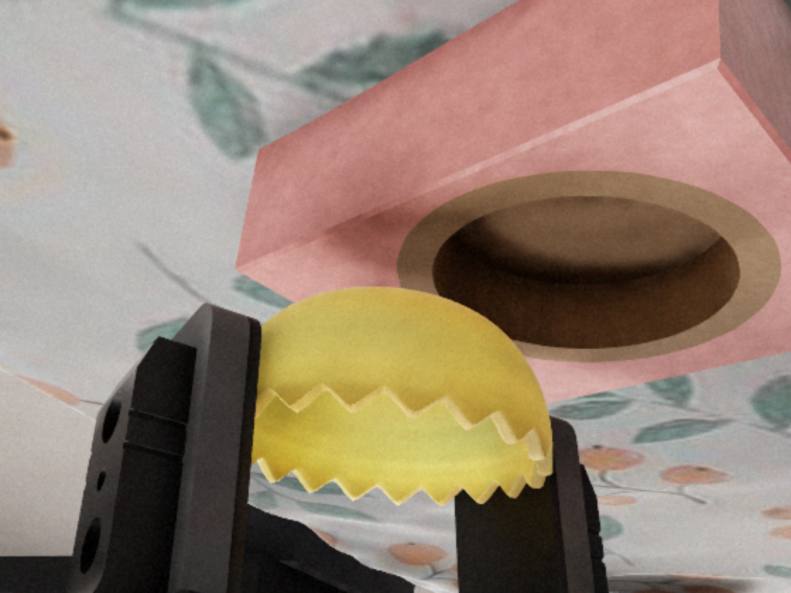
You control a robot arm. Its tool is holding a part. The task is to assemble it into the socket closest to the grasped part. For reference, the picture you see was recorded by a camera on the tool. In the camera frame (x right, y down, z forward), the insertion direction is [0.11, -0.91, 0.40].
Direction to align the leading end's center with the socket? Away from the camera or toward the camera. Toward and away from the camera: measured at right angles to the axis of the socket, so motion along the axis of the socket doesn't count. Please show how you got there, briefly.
Leading end at (393, 322), socket at (580, 283)
Gap along the axis ≈ 12.7 mm
Pushed straight in, it lands at (401, 248)
Its miss has a component of 24.0 px toward the camera
Scale that way ≈ 3.38 px/mm
Offset = 24.0 / 3.38 = 7.1 mm
So: Away
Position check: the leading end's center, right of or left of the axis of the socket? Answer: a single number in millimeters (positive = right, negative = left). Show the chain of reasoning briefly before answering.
Leading end at (393, 322), socket at (580, 283)
Gap along the axis ≈ 12.7 mm
Pushed straight in, it lands at (401, 248)
Its miss has a component of 181.1 px left
Scale that way ≈ 6.58 px/mm
Offset = 181.1 / 6.58 = 27.5 mm
So: -27.5
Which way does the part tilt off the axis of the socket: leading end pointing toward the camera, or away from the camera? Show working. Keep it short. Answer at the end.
If it were straight, the part would be seen about 63° from end-on
It's seen about 66° from end-on
Its tail end leans 66 - 63 = 3° away from the camera, so its leading end points toward the camera
So: Toward
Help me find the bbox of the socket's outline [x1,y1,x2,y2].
[432, 196, 739, 348]
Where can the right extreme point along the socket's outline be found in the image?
(734, 292)
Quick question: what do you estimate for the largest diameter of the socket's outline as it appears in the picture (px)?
307
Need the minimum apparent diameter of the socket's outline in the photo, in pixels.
152
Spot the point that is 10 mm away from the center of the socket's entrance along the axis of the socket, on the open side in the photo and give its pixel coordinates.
(579, 340)
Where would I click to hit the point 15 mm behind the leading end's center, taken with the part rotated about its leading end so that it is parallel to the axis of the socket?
(381, 418)
